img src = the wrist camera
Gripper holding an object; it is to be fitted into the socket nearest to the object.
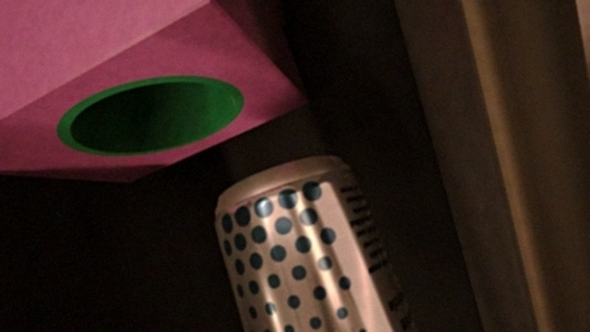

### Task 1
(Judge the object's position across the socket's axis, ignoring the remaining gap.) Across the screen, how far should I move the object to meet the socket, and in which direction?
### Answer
35 mm to the left
